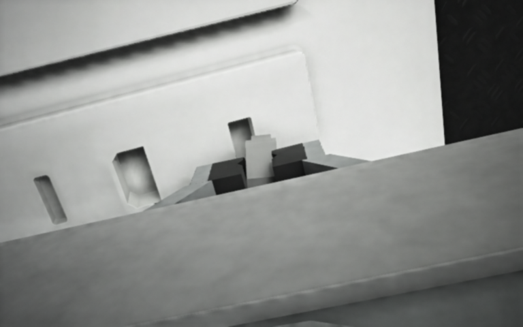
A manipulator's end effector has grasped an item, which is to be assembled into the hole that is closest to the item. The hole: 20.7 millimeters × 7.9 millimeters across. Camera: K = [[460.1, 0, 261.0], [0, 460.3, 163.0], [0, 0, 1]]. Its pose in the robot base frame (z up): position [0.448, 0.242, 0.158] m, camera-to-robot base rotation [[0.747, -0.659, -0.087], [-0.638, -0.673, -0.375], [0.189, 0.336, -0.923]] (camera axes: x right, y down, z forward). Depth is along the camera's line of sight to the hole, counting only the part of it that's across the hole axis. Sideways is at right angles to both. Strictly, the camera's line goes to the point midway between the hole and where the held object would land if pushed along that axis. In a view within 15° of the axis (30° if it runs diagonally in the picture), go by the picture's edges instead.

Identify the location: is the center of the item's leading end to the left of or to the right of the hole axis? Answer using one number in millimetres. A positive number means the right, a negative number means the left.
3.1
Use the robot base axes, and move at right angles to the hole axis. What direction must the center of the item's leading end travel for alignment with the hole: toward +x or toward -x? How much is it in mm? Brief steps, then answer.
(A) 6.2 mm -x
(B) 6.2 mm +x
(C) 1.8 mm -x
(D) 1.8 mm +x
Move to the right ≈ -3.1 mm, along [0.97, -0.23, 0.00]
Move further from the camera ≈ -5.4 mm, along [-0.23, -0.97, 0.00]
x: -3.1 × 0.97 + -5.4 × -0.23 = -1.8 mm
=> C
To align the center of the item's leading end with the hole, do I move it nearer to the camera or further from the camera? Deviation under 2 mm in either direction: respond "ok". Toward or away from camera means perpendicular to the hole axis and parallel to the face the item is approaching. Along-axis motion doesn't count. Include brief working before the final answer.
Leading end at (263, 161), hole at (246, 149)
Gap along the axis ≈ 3.3 mm
Pushed straight in, it lands at (261, 157)
Its miss has a component of 15.1 px further from the camera
Scale that way ≈ 2.78 px/mm
Offset = 15.1 / 2.78 = 5.4 mm
=> nearer
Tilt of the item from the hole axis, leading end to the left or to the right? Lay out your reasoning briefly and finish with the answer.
Leading end at (263, 161)
10 mm back along its center line: (263, 172)
If it were straight, that would be at (269, 171)
The difference has a component of 5.5 px to the left
At about 3.21 px/mm, that's 5.5 / 3.21 = 1.7 mm
Its back end leans asin(1.7 / 10) = 10° that way, so its leading end points to the right
=> right
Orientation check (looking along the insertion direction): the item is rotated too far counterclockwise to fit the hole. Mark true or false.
False
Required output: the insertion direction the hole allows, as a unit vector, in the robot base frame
[0.00, 0.00, -1.00]
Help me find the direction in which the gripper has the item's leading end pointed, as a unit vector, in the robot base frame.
[0.15, -0.11, -0.98]
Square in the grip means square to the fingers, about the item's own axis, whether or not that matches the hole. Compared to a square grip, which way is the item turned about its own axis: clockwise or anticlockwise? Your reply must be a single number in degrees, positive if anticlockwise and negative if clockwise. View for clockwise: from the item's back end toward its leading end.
-8
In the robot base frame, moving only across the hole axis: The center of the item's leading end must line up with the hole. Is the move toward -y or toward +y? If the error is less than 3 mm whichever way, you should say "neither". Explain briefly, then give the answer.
Move to the right ≈ -3.1 mm, along [0.97, -0.23, 0.00]
Move further from the camera ≈ -5.4 mm, along [-0.23, -0.97, 0.00]
y: -3.1 × -0.23 + -5.4 × -0.97 = 6.0 mm
=> +y
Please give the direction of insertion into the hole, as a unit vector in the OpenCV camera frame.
[-0.19, -0.34, 0.92]
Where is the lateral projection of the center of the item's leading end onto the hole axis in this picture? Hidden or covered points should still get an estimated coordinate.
(247, 152)
